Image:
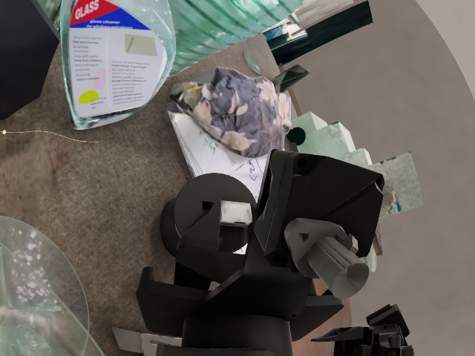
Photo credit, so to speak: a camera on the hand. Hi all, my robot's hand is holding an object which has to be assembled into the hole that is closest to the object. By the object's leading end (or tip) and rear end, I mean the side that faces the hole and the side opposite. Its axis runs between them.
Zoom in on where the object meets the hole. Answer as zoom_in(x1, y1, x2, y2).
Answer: zoom_in(180, 160, 290, 270)
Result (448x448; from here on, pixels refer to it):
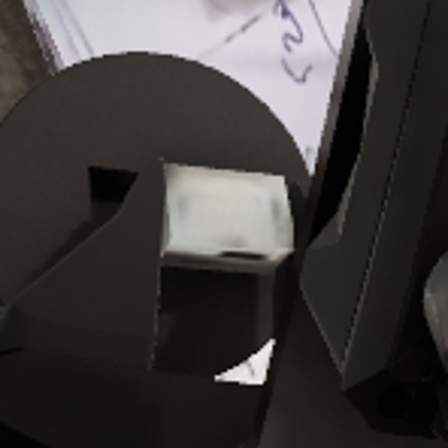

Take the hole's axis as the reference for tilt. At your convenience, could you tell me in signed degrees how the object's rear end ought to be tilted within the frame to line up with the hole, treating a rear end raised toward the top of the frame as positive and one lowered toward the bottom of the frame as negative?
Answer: -5°

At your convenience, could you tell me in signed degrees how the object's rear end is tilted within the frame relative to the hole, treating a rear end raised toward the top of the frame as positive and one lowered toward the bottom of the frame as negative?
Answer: +5°

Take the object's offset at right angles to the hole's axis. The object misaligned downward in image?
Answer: Yes

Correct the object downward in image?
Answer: No
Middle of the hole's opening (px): (150,210)
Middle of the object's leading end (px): (213,235)
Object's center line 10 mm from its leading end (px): (222,219)
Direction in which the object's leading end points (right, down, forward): [-0.22, 0.48, 0.85]
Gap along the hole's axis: 7.3 mm
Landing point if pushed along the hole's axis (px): (206,243)
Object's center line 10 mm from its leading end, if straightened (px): (223,223)
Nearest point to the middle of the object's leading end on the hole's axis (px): (155,201)
